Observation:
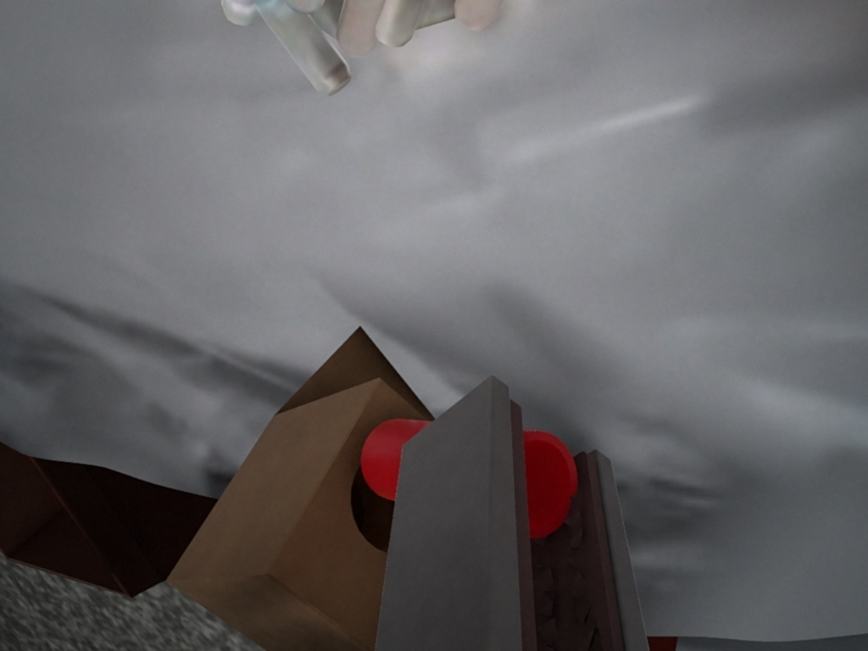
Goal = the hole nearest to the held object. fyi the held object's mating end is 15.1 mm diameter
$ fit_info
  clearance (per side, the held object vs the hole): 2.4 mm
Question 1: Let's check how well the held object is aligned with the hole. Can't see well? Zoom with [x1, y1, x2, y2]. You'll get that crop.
[210, 211, 650, 651]
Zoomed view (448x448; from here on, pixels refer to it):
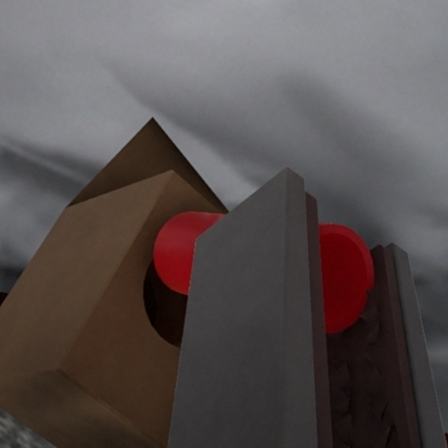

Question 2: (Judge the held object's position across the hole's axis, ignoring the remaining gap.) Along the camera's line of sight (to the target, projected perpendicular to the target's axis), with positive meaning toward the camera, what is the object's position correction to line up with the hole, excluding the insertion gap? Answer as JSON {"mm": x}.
{"mm": -1.6}

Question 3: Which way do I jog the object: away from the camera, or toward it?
away

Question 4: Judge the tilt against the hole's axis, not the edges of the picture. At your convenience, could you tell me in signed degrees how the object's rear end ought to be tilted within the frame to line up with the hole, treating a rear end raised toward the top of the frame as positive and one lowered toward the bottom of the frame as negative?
+11°

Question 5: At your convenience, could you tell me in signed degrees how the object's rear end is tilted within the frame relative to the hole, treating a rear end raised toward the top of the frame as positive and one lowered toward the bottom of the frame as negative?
-11°

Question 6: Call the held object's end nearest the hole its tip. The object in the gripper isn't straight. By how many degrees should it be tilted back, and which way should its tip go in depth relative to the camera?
9°, tip toward the camera

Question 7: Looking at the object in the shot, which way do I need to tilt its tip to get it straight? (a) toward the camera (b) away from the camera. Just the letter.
a
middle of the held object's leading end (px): (188, 252)
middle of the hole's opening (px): (188, 294)
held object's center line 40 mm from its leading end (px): (314, 275)
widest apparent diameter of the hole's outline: 109 px
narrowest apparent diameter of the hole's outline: 87 px
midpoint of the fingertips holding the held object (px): (302, 250)
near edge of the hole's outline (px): (143, 303)
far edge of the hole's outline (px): (229, 285)
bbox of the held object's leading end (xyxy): [151, 211, 223, 293]
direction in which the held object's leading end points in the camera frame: [-0.50, 0.05, 0.86]
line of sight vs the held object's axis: 28 deg
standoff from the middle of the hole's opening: 0.0046 m
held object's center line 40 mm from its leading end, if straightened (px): (339, 217)
